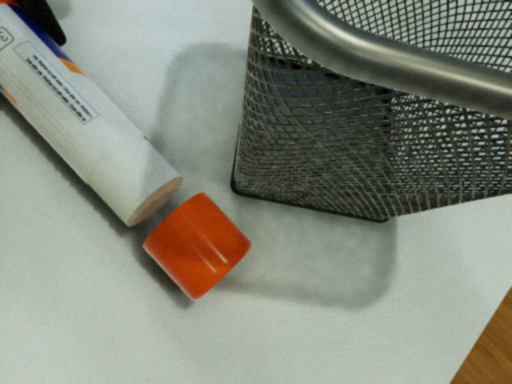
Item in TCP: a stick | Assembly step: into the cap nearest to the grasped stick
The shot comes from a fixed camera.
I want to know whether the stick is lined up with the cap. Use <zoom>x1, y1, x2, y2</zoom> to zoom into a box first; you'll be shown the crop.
<zoom>0, 80, 290, 370</zoom>
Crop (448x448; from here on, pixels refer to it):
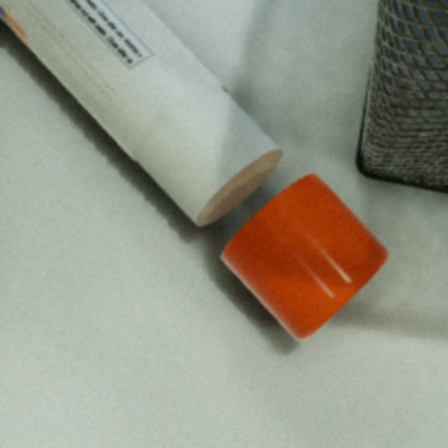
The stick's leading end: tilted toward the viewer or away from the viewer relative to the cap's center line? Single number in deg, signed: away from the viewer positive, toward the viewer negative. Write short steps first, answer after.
Leading end at (240, 187)
50 mm back along its center line: (93, 31)
If it were straight, that would be at (95, 31)
The difference has a component of 0.9 px toward the viewer
At about 2.55 px/mm, that's 0.9 / 2.55 = 0.4 mm
Its back end leans asin(0.4 / 50) = 0° that way
So: 0
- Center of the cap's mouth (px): (270, 215)
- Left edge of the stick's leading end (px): (197, 226)
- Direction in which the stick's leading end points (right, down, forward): [0.69, 0.72, -0.07]
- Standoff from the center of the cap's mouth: 9.3 mm
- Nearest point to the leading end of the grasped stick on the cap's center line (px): (241, 185)
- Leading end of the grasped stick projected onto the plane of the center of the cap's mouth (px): (269, 218)
